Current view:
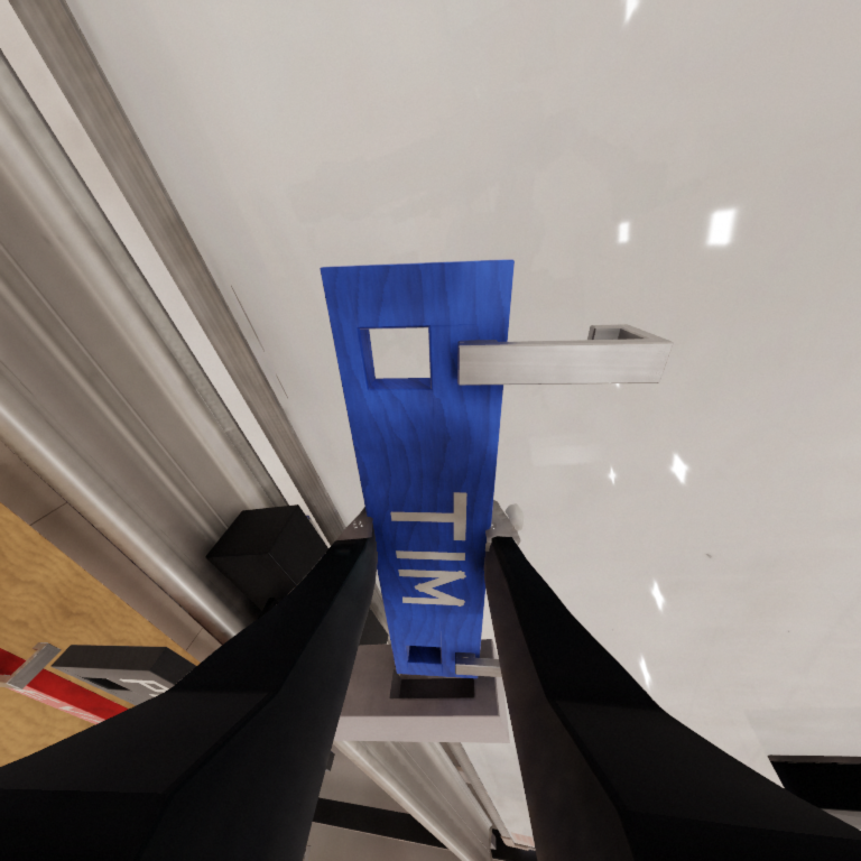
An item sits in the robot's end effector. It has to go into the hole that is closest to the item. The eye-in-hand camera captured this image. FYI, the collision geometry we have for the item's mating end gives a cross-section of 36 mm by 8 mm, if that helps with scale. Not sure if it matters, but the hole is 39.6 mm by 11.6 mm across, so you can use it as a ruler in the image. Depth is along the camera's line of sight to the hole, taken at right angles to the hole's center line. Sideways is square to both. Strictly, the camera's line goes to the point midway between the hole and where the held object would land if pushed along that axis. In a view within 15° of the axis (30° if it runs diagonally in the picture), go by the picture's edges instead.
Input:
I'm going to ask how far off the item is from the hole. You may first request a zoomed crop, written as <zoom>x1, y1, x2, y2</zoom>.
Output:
<zoom>180, 390, 570, 780</zoom>
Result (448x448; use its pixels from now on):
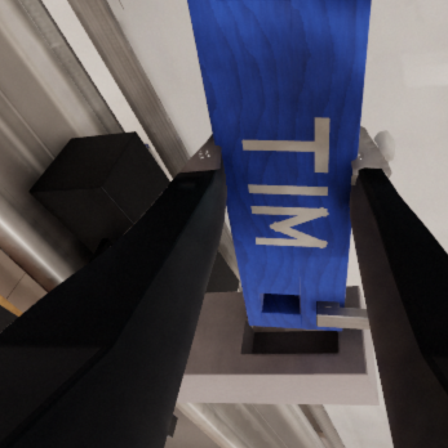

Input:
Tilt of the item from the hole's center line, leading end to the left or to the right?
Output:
Left

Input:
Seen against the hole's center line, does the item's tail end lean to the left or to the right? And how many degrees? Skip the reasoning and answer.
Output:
Right, 12 degrees

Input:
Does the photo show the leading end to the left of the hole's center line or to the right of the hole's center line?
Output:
Right

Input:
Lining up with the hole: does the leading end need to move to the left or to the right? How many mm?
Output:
Left, 5.6 mm
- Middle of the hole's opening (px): [289, 335]
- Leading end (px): [295, 316]
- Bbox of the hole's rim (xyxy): [240, 316, 338, 354]
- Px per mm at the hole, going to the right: 2.8
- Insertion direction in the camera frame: [0.25, 0.82, 0.51]
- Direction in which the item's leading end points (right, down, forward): [0.04, 0.87, 0.49]
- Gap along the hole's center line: 9.3 mm
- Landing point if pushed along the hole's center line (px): [301, 326]
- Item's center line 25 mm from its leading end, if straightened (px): [278, 286]
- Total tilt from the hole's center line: 13 degrees
